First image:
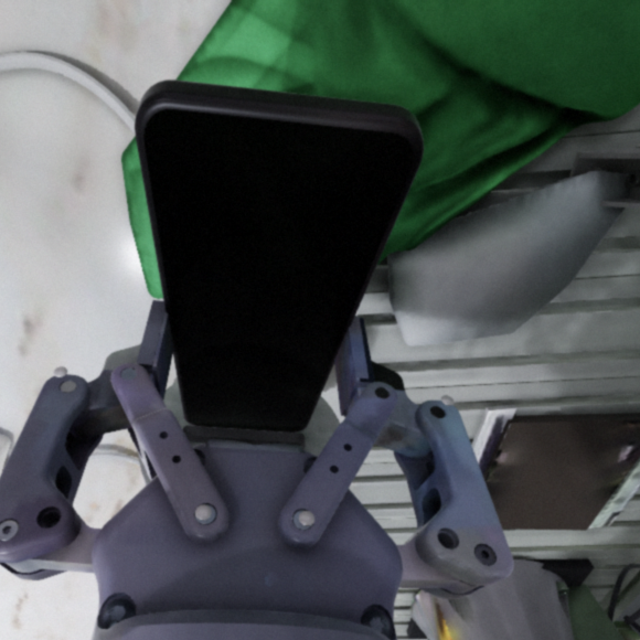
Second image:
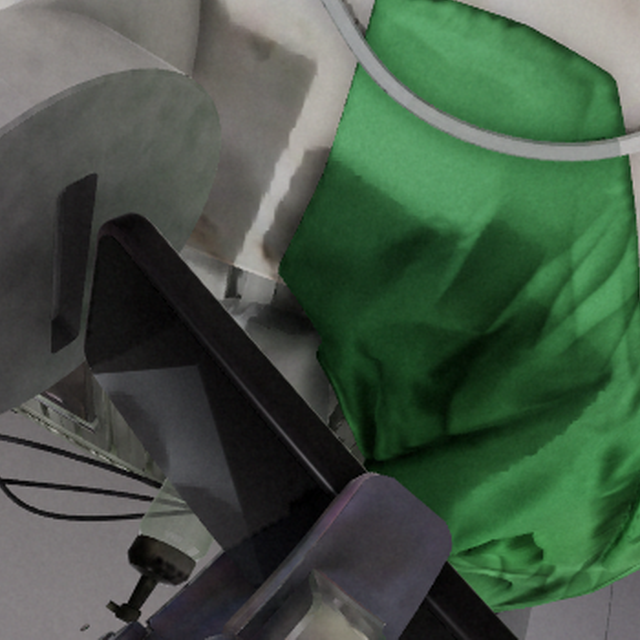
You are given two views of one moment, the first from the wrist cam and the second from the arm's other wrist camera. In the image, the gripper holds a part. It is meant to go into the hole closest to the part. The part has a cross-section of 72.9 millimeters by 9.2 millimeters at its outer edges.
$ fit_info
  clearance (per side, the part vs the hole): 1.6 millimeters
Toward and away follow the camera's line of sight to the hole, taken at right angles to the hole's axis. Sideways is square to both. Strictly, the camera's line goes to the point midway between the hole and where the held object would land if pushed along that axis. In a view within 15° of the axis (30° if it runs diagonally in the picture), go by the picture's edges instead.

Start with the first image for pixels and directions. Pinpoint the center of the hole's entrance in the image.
[244, 437]

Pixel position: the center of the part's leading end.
[245, 424]

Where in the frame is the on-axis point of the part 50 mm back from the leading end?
[251, 380]

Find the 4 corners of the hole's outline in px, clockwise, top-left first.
[183, 425], [304, 433], [305, 450], [181, 441]

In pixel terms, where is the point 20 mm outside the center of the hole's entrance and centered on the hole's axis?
[245, 417]

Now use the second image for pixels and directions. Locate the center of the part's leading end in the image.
[99, 290]

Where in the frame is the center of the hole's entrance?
[69, 280]

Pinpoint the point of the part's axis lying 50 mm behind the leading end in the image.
[210, 436]

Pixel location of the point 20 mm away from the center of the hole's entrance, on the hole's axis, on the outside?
[118, 328]

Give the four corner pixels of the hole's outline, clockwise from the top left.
[56, 191], [98, 169], [78, 336], [51, 356]

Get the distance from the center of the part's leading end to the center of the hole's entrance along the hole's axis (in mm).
7.6 mm

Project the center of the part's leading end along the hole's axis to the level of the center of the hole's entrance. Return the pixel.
[82, 273]

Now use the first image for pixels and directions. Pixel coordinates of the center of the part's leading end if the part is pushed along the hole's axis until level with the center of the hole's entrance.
[244, 431]

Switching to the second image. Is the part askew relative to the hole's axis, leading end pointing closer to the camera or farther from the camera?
Farther

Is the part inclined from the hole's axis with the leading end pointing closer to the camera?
No

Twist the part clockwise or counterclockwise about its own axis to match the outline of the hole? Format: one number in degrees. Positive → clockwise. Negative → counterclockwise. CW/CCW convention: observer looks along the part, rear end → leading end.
0.6

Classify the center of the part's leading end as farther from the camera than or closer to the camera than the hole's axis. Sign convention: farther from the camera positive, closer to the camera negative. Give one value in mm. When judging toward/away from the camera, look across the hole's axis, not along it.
2.4

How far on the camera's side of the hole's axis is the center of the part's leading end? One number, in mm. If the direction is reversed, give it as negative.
-2.4

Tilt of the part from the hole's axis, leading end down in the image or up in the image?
Up

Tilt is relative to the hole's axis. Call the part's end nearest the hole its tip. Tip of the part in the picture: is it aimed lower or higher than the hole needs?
higher

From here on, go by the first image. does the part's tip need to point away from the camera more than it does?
no
